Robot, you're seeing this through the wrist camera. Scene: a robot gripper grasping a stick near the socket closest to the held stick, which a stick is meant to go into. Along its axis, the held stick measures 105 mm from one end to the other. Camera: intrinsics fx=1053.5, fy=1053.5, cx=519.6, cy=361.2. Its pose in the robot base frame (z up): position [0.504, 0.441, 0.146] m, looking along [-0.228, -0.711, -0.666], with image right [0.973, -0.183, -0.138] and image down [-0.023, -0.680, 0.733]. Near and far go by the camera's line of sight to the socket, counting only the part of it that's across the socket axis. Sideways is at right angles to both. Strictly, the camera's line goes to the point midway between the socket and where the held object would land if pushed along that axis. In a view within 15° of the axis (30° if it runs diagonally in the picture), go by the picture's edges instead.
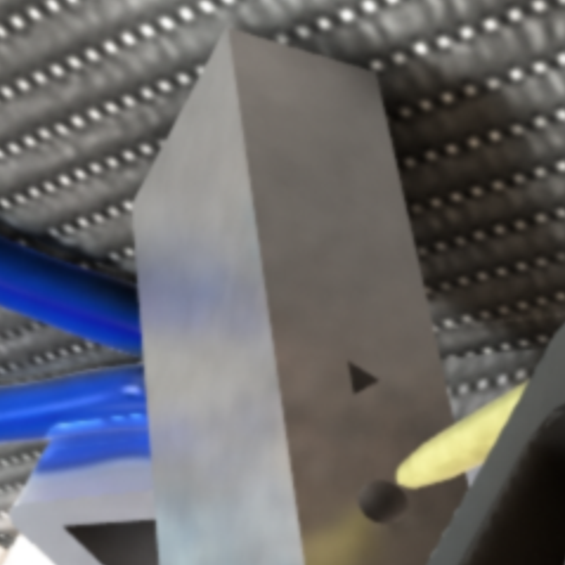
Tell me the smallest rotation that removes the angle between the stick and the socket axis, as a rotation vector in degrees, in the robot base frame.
[-10, 10, -1]
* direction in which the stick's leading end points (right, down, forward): [-0.50, 0.31, 0.81]
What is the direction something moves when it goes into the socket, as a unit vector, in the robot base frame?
[-0.71, -0.71, 0.00]
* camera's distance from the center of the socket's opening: 13.1 cm
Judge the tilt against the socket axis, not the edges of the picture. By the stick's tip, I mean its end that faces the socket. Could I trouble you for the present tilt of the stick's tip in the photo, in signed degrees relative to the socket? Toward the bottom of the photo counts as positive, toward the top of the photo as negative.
-6°
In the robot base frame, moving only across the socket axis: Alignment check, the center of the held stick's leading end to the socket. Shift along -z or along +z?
+z
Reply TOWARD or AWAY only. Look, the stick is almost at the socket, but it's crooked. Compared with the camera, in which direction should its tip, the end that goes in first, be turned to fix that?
TOWARD
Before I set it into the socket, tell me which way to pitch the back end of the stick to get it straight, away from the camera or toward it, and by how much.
Away from the camera by 12°
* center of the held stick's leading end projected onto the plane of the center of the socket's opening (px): [383, 496]
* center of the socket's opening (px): [383, 501]
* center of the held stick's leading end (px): [401, 480]
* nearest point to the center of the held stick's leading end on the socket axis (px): [402, 485]
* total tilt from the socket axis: 14°
